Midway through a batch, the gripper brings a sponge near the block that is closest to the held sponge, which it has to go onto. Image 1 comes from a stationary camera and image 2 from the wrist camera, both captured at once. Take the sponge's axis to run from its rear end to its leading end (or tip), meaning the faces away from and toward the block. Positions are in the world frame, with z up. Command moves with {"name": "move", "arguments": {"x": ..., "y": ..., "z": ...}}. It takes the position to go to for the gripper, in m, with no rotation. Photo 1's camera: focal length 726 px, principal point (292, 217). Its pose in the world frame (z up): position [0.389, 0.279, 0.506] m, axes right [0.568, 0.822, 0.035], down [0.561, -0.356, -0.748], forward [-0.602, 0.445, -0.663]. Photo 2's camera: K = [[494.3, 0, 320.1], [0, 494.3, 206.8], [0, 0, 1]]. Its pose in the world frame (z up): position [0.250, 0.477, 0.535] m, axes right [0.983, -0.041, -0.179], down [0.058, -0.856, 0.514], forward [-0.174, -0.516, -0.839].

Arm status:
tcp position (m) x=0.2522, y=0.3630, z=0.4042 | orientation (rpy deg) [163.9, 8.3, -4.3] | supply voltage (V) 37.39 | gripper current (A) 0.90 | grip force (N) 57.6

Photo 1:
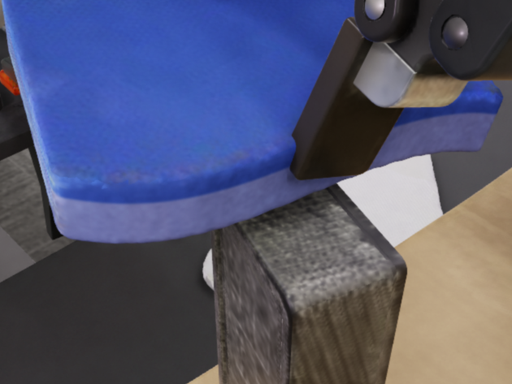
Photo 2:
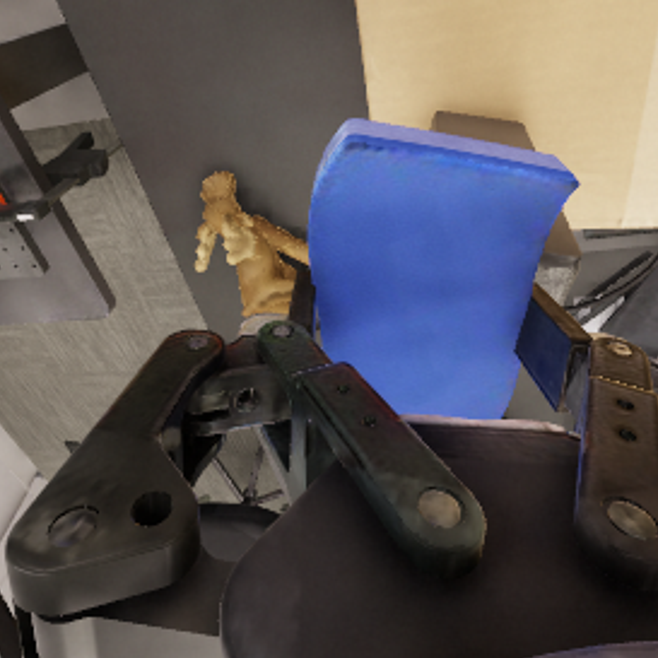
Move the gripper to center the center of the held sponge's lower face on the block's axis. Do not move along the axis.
{"name": "move", "arguments": {"x": 0.2831, "y": 0.3579, "z": 0.4042}}
